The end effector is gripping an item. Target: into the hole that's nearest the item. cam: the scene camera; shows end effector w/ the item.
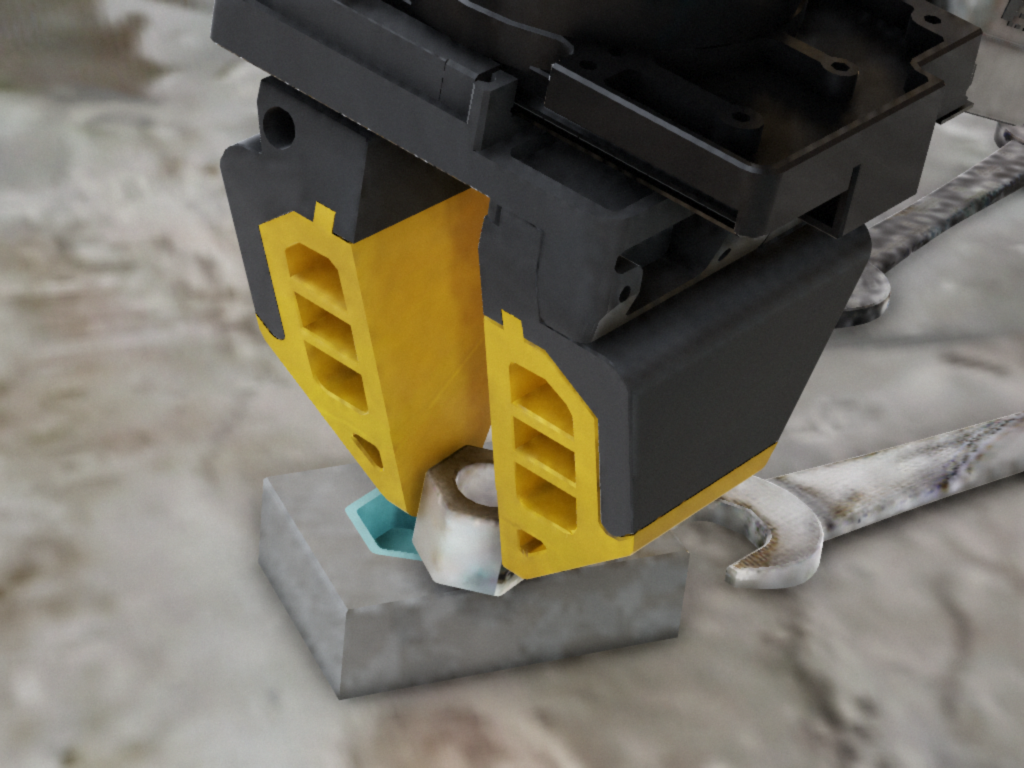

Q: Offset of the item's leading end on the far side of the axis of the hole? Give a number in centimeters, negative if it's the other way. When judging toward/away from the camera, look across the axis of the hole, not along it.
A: -1.18
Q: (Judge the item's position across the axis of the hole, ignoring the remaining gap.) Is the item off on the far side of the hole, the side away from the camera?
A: No
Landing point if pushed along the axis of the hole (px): [473, 569]
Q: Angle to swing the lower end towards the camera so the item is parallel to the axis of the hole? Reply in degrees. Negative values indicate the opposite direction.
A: 4
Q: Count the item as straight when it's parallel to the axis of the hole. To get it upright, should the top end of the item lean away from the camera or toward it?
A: away
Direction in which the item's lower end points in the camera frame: [-0.17, 0.79, 0.59]
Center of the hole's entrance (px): [422, 520]
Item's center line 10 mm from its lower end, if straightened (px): [480, 500]
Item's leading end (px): [474, 554]
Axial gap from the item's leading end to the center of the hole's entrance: 0.29 cm
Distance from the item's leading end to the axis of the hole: 1.46 cm
